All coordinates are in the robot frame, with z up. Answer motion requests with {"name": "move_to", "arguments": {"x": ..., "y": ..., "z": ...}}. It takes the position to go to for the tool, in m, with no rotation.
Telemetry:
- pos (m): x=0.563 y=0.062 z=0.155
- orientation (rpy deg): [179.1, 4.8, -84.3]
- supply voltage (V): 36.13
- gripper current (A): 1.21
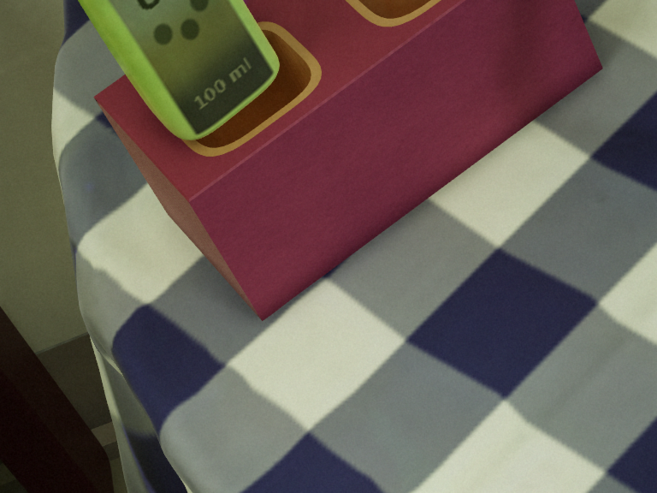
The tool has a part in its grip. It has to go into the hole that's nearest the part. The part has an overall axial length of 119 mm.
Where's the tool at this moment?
x=0.563 y=0.062 z=0.155
